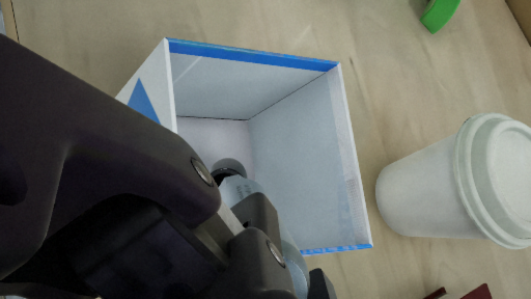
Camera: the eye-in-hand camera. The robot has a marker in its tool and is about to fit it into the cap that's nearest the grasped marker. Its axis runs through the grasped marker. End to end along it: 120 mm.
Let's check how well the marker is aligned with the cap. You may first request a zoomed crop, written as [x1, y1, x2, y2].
[160, 120, 270, 230]
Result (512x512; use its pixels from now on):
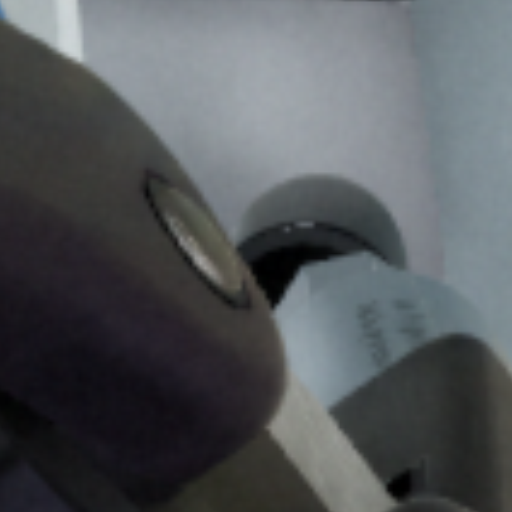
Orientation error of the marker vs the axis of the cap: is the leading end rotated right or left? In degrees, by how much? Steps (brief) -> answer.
Leading end at (352, 334)
10 mm back along its center line: (357, 354)
If it were straight, that would be at (349, 360)
The difference has a component of 8.2 px right
At about 10.87 px/mm, that's 8.2 / 10.87 = 0.8 mm
Its back end leans asin(0.8 / 10) = 5° that way, so its leading end points left
Final answer: 5 degrees left
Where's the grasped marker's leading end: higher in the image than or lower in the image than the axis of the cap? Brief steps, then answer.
Leading end at (352, 334), cap at (304, 326)
Gap along the axis ≈ 20.2 mm
Pushed straight in, it lands at (357, 288)
Its miss has a component of 38.0 px up in the image
Scale that way ≈ 9.32 px/mm
Offset = 38.0 / 9.32 = 4.1 mm
Final answer: Higher
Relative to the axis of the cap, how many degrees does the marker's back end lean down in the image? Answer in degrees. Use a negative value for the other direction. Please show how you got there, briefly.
Leading end at (352, 334)
10 mm back along its center line: (357, 354)
If it were straight, that would be at (349, 360)
The difference has a component of 5.3 px up in the image
At about 10.56 px/mm, that's 5.3 / 10.56 = 0.5 mm
Its back end leans asin(0.5 / 10) = 3° that way, so its leading end points down in the image
Final answer: -3
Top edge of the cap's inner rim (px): (303, 242)
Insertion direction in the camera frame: [-0.03, -0.16, 0.99]
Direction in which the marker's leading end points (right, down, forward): [-0.11, -0.11, 0.99]
